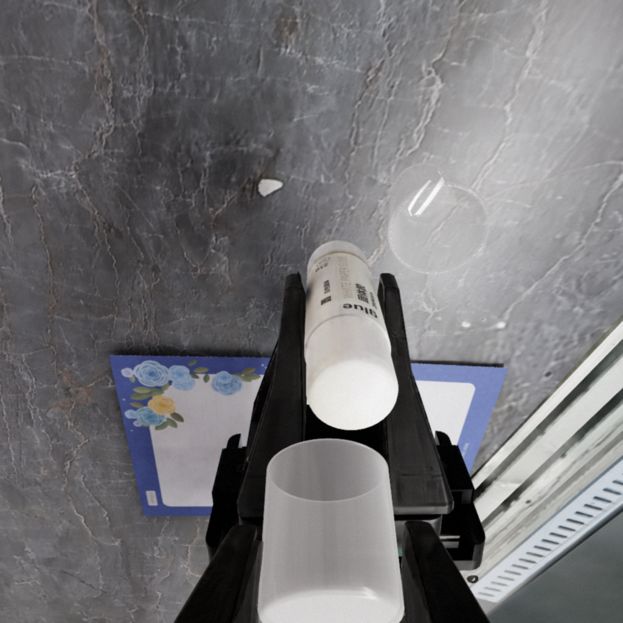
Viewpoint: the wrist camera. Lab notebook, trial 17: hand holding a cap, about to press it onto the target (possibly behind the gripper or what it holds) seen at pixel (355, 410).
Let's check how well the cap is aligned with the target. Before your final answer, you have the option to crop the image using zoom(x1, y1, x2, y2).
zoom(180, 273, 530, 623)
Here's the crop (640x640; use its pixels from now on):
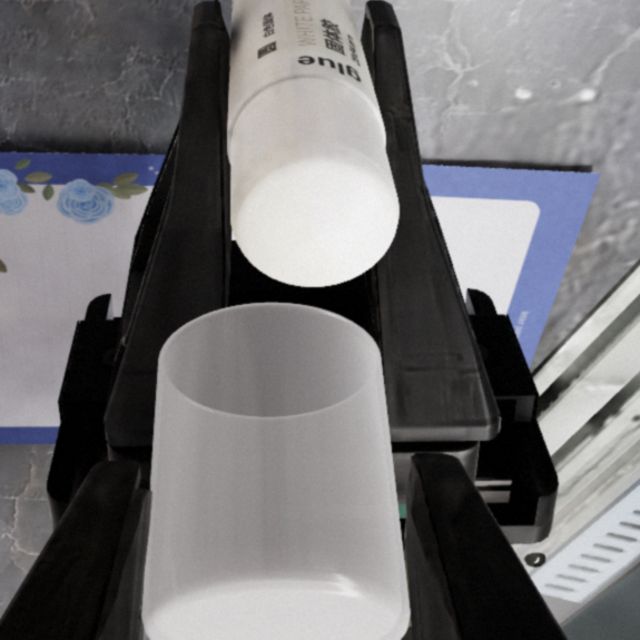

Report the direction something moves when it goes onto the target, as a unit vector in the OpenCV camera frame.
[-0.01, -0.58, 0.81]

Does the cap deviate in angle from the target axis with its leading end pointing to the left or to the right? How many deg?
right, 0.9°

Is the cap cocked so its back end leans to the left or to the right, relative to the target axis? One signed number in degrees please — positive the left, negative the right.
0.9

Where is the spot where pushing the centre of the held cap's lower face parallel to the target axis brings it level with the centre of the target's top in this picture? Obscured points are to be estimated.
(264, 232)

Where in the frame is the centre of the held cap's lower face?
(269, 365)

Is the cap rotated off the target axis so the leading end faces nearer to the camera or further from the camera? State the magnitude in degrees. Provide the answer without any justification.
nearer, 6.9°

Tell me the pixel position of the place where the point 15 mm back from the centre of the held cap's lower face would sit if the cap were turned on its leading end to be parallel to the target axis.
(273, 487)

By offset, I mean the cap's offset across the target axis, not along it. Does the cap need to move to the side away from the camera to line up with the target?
Yes

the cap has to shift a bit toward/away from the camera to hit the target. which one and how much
away, 4.1 mm

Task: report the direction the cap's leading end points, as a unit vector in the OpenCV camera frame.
[0.00, -0.67, 0.74]

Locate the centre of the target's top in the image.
(320, 251)
